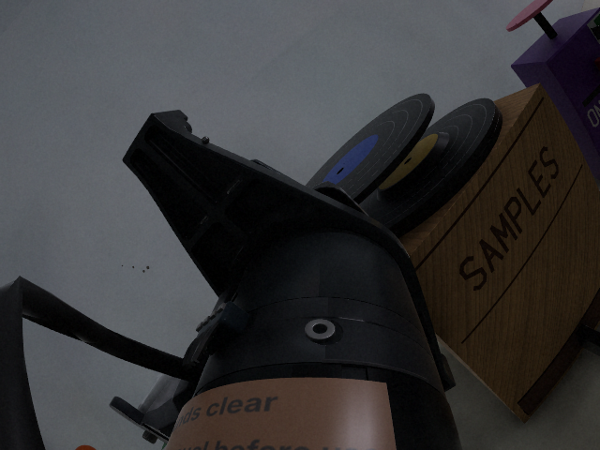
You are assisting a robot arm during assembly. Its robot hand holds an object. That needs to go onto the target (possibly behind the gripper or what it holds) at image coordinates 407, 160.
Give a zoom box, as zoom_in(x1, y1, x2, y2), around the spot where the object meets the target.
zoom_in(210, 70, 450, 310)
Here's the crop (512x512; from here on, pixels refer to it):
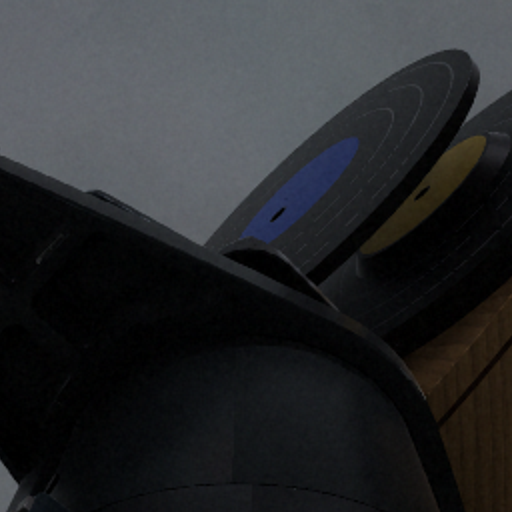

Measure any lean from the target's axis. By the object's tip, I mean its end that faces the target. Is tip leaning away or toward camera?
away

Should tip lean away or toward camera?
toward

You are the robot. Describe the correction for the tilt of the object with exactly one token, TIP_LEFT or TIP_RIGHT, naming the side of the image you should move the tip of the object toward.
TIP_RIGHT

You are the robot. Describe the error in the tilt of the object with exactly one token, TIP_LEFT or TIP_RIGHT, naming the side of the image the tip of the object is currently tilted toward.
TIP_LEFT

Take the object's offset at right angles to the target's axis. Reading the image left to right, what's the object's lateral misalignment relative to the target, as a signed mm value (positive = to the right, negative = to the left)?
-31.9 mm

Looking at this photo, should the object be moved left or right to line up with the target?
It should be moved right.

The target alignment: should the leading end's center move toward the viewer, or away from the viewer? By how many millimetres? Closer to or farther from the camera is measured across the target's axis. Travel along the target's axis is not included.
Unclear from this view: probably between 8.0 mm toward and 5.0 mm away. I'd look again from closer, or from another side.

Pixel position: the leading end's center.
(302, 204)

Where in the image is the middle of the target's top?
(421, 193)

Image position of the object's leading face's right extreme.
(460, 57)

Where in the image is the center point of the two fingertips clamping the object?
(238, 301)

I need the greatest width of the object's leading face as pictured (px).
444

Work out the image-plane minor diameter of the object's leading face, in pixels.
107

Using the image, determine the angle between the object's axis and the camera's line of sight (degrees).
77

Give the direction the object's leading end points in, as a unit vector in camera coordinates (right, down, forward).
[0.72, 0.66, 0.23]

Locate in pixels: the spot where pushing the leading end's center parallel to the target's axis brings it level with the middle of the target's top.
(354, 256)

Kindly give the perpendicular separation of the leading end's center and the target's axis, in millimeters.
32.0

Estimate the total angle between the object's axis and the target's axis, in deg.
7
